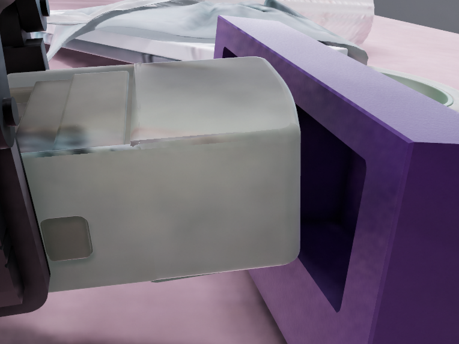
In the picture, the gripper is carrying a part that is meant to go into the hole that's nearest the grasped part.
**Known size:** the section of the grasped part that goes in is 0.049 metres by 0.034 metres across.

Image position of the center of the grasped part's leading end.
(291, 151)
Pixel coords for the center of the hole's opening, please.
(312, 196)
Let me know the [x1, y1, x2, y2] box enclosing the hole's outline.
[272, 99, 368, 316]
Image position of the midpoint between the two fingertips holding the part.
(10, 216)
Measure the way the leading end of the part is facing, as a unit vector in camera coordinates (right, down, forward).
[0.98, -0.09, 0.16]
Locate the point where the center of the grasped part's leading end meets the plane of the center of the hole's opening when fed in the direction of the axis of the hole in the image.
(310, 151)
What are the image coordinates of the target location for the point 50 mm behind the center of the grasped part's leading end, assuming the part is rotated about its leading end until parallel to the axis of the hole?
(78, 143)
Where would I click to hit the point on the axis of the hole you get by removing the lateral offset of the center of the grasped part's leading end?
(292, 196)
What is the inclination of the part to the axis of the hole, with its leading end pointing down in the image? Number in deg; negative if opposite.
-7
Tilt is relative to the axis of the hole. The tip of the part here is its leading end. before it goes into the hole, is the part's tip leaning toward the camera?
yes
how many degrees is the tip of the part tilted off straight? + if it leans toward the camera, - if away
+11°
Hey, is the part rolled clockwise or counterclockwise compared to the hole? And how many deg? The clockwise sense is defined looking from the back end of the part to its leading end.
Clockwise, 8 deg
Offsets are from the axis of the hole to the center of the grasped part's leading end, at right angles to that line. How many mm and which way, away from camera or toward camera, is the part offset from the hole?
1.8 mm away from the camera.
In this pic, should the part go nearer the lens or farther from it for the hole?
Nearer
